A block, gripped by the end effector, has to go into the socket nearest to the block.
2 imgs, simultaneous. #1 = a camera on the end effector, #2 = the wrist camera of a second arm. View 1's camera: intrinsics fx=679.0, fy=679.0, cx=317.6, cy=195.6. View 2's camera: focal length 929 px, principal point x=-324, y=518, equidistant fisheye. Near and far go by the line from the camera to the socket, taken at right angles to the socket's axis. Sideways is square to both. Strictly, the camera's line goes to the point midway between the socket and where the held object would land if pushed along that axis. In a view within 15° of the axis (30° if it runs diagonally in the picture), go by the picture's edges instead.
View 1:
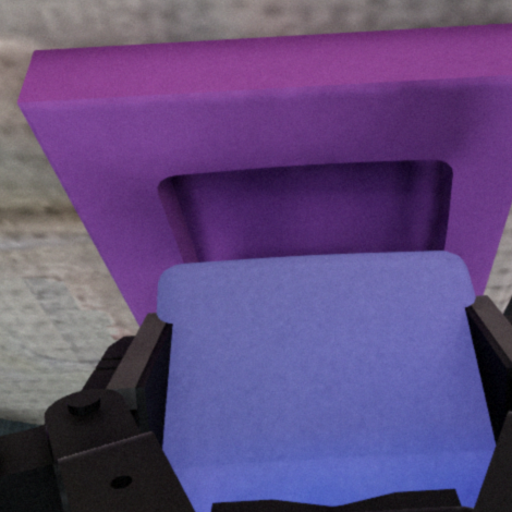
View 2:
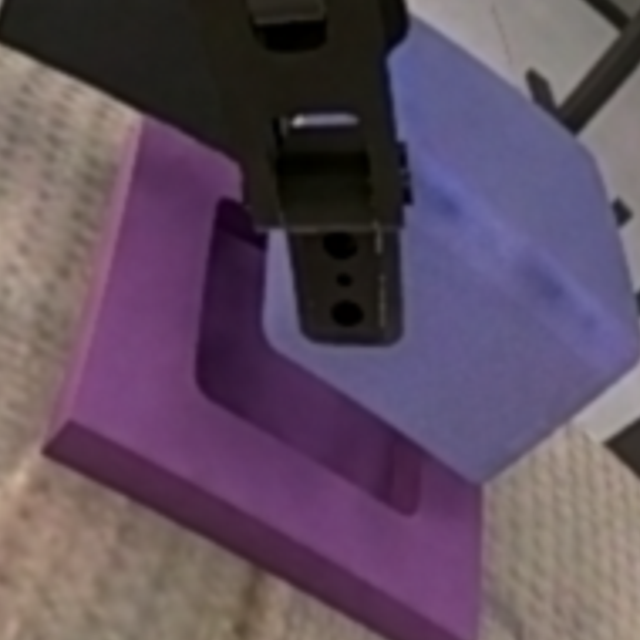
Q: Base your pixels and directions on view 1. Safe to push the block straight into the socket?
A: No. Shift the block 5.0 mm toward the viewer. Then slide it straight in.

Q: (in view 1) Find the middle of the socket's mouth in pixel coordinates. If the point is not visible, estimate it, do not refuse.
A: x=313, y=249

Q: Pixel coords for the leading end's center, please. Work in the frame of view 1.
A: x=316, y=322

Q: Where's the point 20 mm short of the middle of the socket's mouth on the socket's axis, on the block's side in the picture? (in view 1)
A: x=316, y=314

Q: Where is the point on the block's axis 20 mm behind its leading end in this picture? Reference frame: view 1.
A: x=320, y=395

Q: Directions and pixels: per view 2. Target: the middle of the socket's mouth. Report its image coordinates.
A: x=321, y=344

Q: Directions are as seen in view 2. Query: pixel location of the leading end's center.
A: x=381, y=311

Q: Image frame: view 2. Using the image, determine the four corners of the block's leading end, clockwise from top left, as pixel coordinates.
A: x=274, y=154, x=473, y=289, x=481, y=495, x=253, y=341

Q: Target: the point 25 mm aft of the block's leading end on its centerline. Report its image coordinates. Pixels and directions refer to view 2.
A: x=443, y=249

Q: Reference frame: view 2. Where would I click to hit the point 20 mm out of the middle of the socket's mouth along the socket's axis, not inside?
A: x=366, y=299

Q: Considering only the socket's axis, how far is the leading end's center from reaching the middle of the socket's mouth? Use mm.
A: 19.6 mm

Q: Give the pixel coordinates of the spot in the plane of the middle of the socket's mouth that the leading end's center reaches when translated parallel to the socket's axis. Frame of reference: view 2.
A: x=336, y=353

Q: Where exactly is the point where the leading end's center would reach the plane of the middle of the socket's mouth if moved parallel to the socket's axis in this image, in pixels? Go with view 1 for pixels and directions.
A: x=313, y=259

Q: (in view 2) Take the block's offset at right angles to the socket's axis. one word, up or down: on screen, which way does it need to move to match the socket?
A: up

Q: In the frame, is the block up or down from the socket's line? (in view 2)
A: It's down from the line in the frame.
